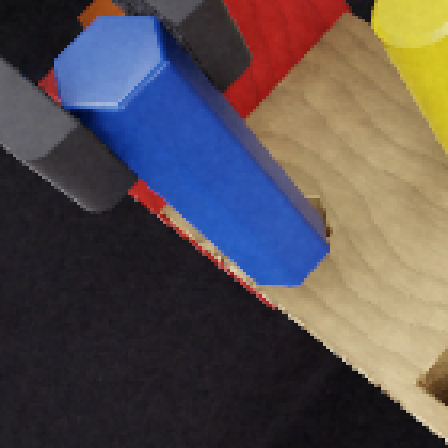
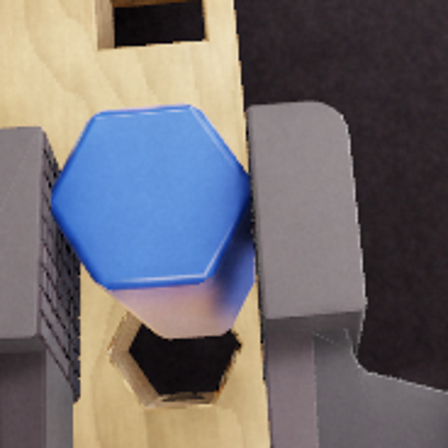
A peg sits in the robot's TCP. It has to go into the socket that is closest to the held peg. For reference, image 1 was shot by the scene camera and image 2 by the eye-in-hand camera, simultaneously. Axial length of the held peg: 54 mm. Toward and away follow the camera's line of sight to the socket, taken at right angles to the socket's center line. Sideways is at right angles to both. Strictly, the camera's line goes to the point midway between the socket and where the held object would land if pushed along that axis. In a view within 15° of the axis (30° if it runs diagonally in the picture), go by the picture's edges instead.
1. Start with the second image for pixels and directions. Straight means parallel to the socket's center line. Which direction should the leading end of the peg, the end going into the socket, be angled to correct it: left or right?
left

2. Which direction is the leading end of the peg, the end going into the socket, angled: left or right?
right

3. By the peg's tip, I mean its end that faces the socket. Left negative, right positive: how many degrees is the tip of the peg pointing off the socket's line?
1.6°

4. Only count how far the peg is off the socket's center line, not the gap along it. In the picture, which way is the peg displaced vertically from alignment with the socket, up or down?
Up

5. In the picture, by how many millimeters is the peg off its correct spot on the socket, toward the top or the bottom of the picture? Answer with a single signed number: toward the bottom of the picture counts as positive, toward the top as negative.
-9 mm

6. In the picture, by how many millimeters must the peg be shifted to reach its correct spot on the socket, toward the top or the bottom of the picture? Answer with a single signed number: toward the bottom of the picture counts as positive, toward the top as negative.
+9 mm

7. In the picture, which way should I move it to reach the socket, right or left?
left

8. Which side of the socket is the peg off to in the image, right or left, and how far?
Right, 2 mm

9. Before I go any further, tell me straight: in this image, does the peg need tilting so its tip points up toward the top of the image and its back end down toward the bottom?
Yes
